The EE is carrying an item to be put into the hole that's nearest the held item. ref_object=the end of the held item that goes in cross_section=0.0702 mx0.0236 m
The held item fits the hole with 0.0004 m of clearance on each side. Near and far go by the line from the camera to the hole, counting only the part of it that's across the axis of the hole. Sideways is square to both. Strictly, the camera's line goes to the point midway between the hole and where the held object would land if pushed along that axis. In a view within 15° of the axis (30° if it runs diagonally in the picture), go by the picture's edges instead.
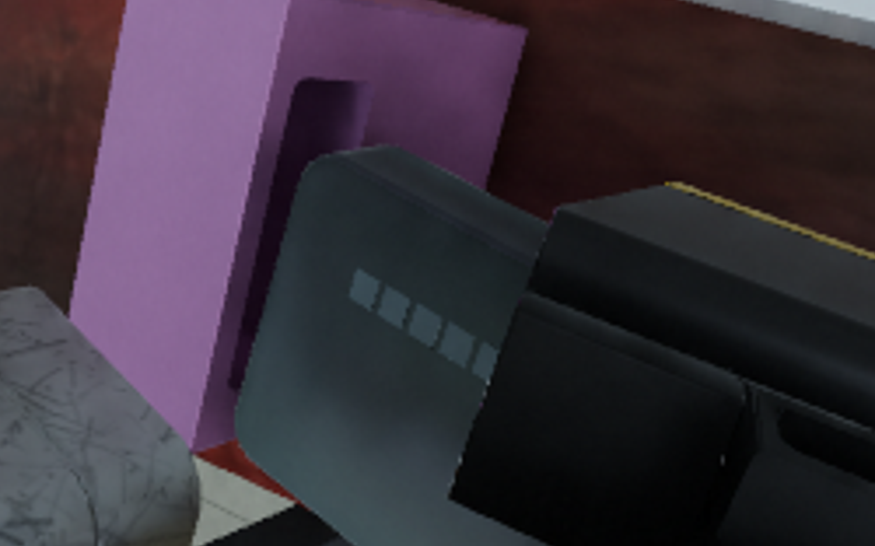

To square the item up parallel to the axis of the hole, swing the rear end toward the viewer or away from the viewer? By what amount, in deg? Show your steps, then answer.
If it were straight, the item would be seen about 51° from end-on
It's seen about 60° from end-on
Its rear end leans 60 - 51 = 9° away from the viewer, so its leading end points toward the viewer
Answer: Toward, 9°

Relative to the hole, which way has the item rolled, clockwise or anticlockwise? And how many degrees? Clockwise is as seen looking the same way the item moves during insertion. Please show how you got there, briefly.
Across its leading end, its midline runs from (263, 408) to (336, 153)
Matched to the hole, that would run from (258, 410) to (340, 152)
So it's rolled about 3° anticlockwise
Answer: Anticlockwise, 3°
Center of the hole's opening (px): (301, 235)
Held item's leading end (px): (298, 286)
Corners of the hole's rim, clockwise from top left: (295, 77), (376, 82), (307, 370), (224, 393)
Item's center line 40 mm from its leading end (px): (449, 386)
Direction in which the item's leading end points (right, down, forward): [-0.79, -0.39, 0.48]
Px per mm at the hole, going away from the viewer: 3.0
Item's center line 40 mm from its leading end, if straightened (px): (440, 376)
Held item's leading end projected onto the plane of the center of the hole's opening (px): (276, 273)
